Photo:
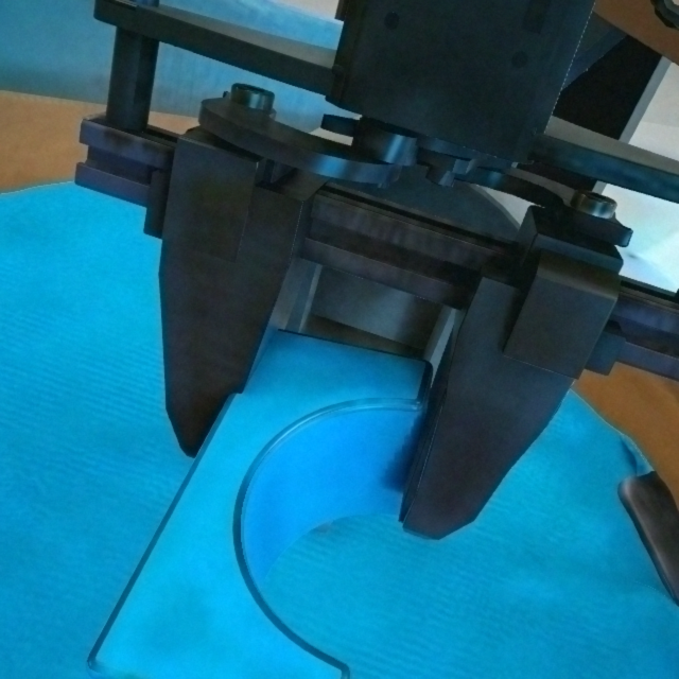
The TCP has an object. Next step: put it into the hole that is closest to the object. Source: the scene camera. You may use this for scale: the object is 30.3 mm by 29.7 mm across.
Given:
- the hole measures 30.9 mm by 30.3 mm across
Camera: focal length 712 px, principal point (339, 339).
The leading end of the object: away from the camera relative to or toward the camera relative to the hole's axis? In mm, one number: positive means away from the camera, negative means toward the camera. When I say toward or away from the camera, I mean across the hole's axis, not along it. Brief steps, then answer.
Leading end at (345, 401), hole at (373, 317)
Gap along the axis ≈ 31.5 mm
Pushed straight in, it lands at (373, 309)
Its miss has a component of 7.8 px toward the camera
Scale that way ≈ 3.79 px/mm
Offset = 7.8 / 3.79 = 2.1 mm
Final answer: -2.1
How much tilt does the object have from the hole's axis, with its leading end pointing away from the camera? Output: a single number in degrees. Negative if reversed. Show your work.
Leading end at (345, 401)
50 mm back along its center line: (246, 667)
If it were straight, that would be at (270, 652)
The difference has a component of 24.1 px away from the camera
At about 4.03 px/mm, that's 24.1 / 4.03 = 6.0 mm
Its rear end leans asin(6.0 / 50) = 7° that way, so its leading end points toward the camera
Final answer: -7
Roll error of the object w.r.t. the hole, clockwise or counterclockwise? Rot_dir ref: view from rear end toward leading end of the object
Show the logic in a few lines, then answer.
Across its leading end, its midline runs from (269, 383) to (425, 419)
Matched to the hole, that would run from (270, 373) to (422, 429)
So it's rolled about 11° counterclockwise
Final answer: counterclockwise
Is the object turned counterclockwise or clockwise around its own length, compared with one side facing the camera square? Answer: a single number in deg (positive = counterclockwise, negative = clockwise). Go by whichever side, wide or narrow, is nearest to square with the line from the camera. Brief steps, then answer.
Across its leading end, its midline runs from (269, 383) to (425, 419)
Square to the camera, that would run from (270, 372) to (421, 429)
So it's rolled about 12° counterclockwise
Final answer: 12
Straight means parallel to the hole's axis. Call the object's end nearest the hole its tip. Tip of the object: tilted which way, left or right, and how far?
3° to the right
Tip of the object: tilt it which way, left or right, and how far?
3° to the left
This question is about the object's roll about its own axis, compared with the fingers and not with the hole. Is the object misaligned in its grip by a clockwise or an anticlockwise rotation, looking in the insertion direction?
Anticlockwise
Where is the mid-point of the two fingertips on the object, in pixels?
(320, 462)
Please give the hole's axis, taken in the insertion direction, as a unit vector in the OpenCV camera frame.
[0.20, -0.57, 0.80]
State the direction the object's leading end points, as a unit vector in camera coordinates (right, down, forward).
[0.27, -0.64, 0.72]
